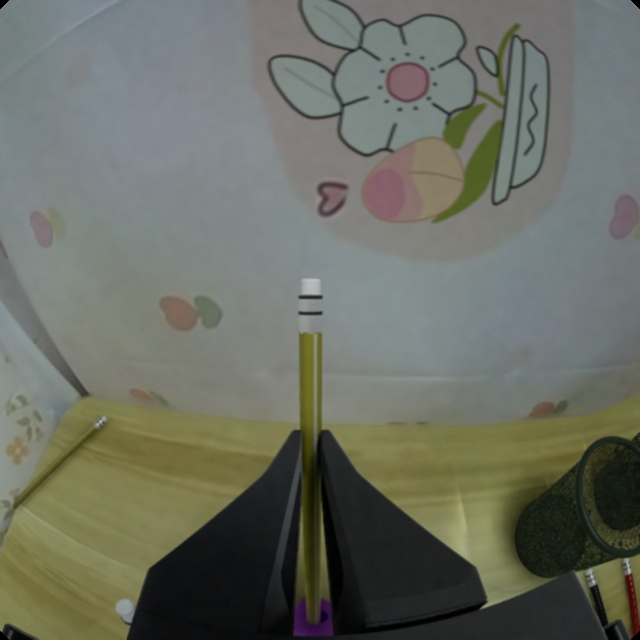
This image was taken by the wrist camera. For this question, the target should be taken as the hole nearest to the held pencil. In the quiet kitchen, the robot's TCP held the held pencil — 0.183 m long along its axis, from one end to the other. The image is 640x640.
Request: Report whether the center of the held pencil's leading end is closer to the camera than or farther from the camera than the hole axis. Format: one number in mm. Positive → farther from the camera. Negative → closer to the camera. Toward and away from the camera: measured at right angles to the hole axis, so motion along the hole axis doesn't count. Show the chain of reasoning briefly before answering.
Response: Leading end at [313, 620], hole at [320, 616]
Gap along the axis ≈ 0.3 mm
Pushed straight in, it lands at [313, 620]
Its miss has a component of 4.0 px closer to the camera
Scale that way ≈ 1.36 px/mm
Offset = 4.0 / 1.36 = 2.9 mm
=> -2.9

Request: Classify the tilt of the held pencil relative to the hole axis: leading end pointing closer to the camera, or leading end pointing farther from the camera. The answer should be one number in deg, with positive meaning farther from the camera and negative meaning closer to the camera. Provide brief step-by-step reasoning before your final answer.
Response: If it were straight, the held pencil would be seen about 24° from end-on
It's seen about 29° from end-on
Its back end leans 29 - 24 = 5° farther from the camera, so its leading end points closer to the camera
=> -5
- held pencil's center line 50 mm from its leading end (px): [312, 574]
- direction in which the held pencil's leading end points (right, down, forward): [0.00, 1.00, 0.08]
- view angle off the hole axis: 25°
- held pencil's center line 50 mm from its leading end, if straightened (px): [312, 580]
